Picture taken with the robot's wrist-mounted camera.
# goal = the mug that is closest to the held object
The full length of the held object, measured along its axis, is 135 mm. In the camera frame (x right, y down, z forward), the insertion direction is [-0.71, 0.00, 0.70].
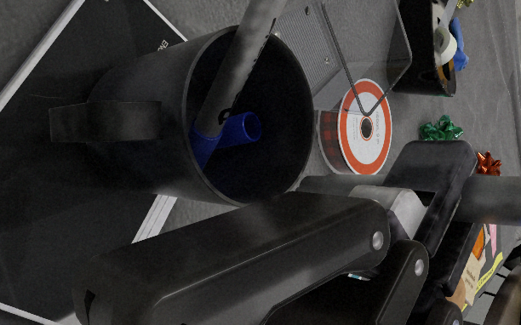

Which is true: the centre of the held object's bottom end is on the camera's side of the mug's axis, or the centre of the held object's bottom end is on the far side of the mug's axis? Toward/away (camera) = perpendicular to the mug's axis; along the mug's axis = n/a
Camera's side
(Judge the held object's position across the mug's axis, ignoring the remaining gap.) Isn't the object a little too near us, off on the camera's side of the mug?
Yes
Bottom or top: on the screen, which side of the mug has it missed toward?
bottom
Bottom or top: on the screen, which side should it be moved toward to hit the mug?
top
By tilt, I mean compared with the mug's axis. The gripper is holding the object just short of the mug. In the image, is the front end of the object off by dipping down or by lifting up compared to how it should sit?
down
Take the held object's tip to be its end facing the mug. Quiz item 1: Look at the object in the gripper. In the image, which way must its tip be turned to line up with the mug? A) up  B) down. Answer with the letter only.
A
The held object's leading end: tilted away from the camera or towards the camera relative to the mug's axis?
Away
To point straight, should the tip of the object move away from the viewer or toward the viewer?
toward
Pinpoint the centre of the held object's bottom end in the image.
(296, 191)
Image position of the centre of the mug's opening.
(258, 117)
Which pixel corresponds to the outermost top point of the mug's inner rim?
(257, 29)
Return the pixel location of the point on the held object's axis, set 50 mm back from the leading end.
(408, 196)
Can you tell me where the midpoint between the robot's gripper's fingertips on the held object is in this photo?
(448, 169)
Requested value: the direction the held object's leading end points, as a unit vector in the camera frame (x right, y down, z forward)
[-0.66, 0.03, 0.75]
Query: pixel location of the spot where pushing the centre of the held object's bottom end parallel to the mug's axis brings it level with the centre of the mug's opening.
(250, 187)
